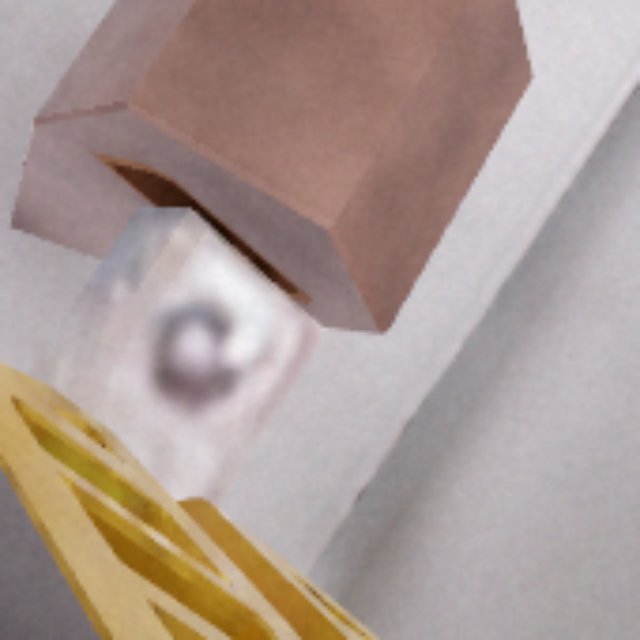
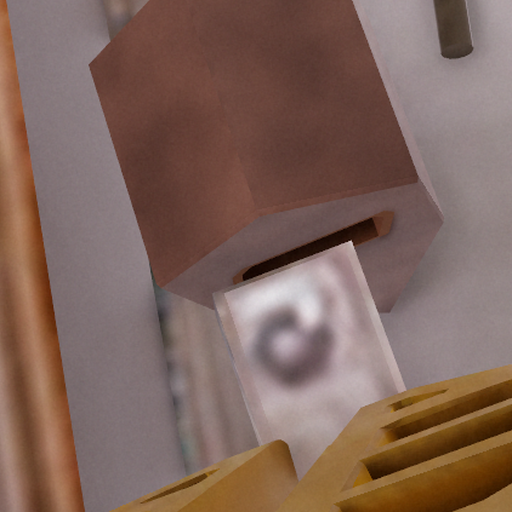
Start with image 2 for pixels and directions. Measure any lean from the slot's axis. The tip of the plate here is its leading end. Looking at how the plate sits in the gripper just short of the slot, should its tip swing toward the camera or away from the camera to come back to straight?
Its tip should swing 2° away from the camera.
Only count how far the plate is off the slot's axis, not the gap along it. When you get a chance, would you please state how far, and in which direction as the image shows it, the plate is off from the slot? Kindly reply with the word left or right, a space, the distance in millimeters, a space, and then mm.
left 3.8 mm
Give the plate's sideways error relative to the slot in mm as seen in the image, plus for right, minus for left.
-3.8 mm
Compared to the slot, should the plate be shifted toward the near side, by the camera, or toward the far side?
Toward the far side, 10.7 mm.
